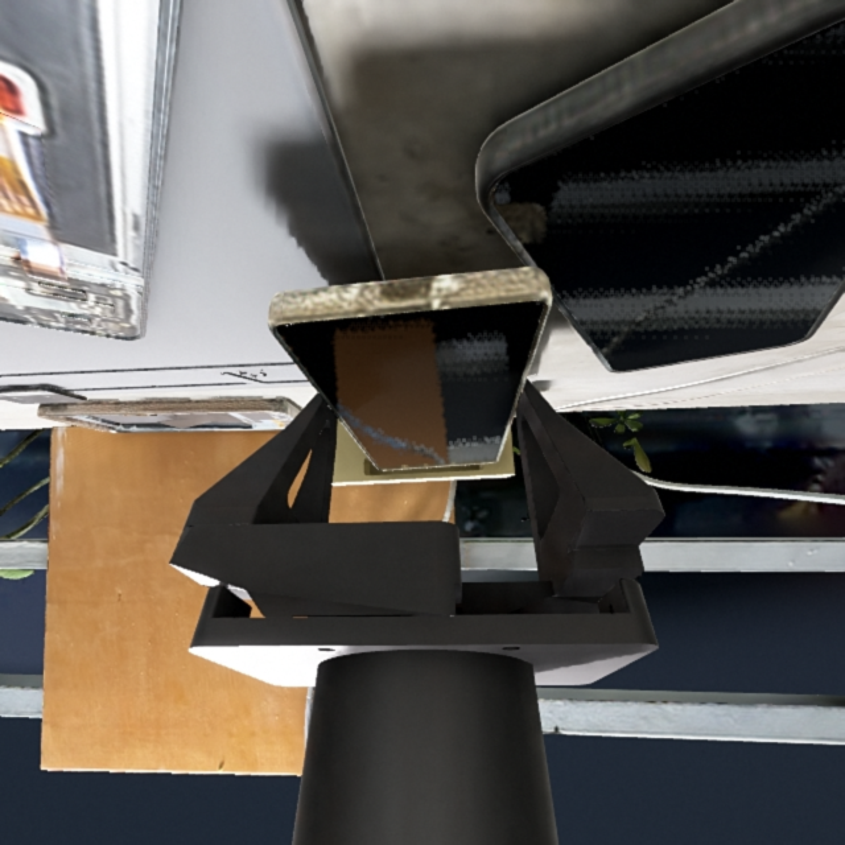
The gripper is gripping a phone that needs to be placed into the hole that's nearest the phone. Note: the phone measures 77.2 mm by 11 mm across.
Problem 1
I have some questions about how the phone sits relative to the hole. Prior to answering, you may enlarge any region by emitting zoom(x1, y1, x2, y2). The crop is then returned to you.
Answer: zoom(300, 230, 690, 620)
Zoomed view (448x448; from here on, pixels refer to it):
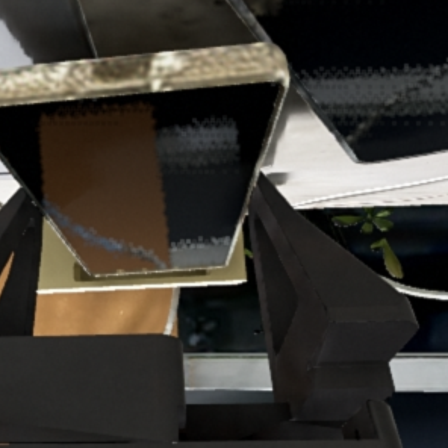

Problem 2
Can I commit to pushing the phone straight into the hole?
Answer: Not yet. Tilt the phone's back end 3° to the right and 10° toward the bottom of the picture, pivoting on its leading end. Move the phone 9.2 mm to the left and 1.8 mm toward the bottom of the picture. Then push it straight in.

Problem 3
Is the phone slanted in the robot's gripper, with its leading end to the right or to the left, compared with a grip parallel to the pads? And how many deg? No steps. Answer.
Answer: 2° right
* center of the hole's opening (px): [141, 267]
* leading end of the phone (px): [157, 263]
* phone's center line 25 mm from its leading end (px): [155, 250]
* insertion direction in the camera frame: [0.03, 0.18, 0.98]
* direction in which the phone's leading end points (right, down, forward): [0.08, 0.34, 0.94]
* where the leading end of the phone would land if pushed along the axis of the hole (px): [157, 264]
